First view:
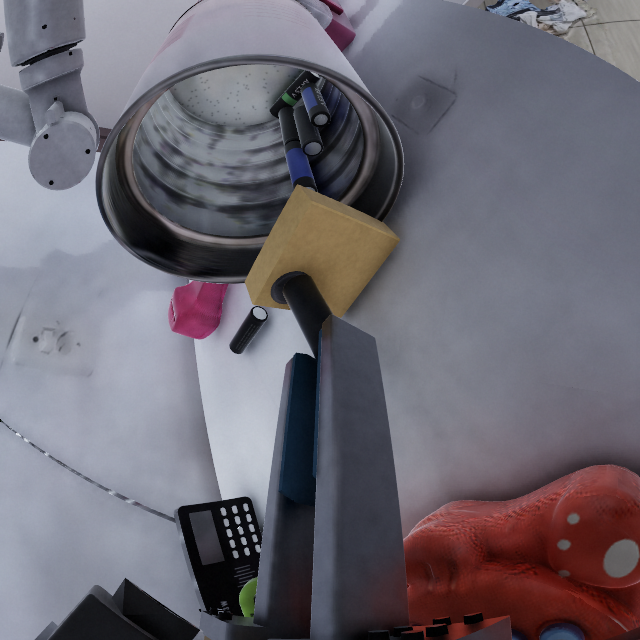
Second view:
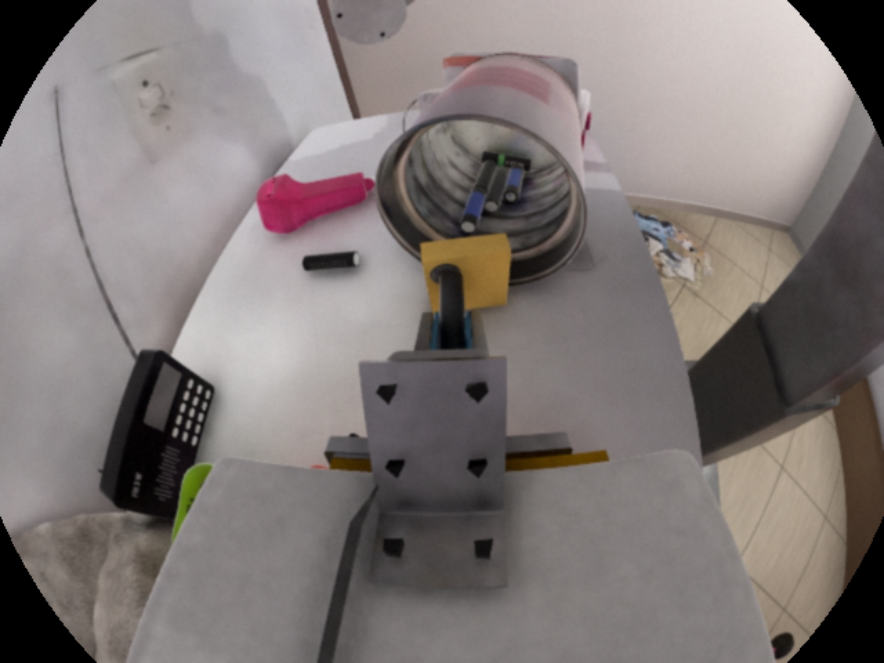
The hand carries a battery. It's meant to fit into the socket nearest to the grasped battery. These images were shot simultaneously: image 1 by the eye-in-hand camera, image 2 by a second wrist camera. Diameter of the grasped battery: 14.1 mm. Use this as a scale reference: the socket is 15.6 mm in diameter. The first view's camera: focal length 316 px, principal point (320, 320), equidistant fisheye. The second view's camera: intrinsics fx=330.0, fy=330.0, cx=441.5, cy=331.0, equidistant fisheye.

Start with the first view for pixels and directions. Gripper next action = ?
Tilt the battery's tail end 9 deg toward the viewer, pivoting on its leading end. Move the battery 2.9 mm to the left and 1.9 mm away from the viewer. Then slide it straight in.
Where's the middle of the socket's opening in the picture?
(291, 288)
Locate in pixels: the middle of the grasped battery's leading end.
(296, 283)
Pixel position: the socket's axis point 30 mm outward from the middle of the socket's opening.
(317, 340)
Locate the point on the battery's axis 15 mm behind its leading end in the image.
(310, 310)
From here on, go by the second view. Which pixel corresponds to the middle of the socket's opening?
(445, 274)
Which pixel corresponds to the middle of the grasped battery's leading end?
(451, 274)
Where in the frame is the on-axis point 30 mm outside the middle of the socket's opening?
(450, 315)
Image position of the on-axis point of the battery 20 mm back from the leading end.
(452, 304)
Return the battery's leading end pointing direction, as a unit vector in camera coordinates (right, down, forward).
[-0.01, -0.91, 0.42]
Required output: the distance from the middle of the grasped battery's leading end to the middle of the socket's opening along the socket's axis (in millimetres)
0.6 mm
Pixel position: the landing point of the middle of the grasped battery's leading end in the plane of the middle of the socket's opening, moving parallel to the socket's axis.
(451, 274)
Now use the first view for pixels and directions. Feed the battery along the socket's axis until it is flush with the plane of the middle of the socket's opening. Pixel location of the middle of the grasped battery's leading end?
(295, 282)
